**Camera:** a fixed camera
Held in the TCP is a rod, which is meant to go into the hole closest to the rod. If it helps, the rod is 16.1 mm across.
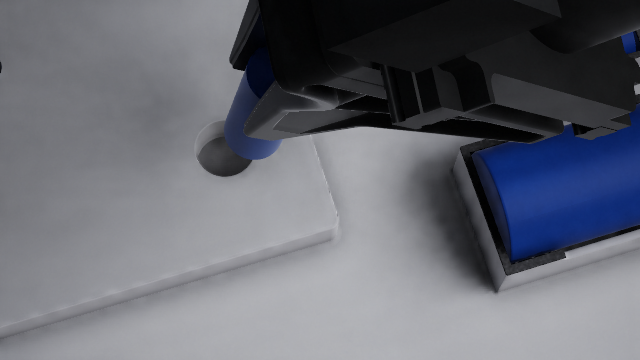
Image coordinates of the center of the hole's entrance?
(224, 148)
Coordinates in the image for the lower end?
(253, 131)
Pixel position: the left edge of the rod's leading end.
(223, 131)
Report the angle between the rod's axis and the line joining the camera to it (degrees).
18 degrees
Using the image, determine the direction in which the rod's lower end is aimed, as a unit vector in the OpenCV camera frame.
[-0.17, 0.25, 0.95]
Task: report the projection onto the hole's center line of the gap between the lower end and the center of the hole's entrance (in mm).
25 mm
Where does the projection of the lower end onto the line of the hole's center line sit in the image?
(223, 117)
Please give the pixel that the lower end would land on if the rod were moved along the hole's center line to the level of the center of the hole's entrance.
(253, 161)
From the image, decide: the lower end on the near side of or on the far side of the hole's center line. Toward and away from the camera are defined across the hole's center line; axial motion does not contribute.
Near side
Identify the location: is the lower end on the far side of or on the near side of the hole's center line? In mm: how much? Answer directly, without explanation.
Near side, 4 mm
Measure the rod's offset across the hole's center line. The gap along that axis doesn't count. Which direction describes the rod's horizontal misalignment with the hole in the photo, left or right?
Right
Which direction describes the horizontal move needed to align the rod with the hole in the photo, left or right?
Left
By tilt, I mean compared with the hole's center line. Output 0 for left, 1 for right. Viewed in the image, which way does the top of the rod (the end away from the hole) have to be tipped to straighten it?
0
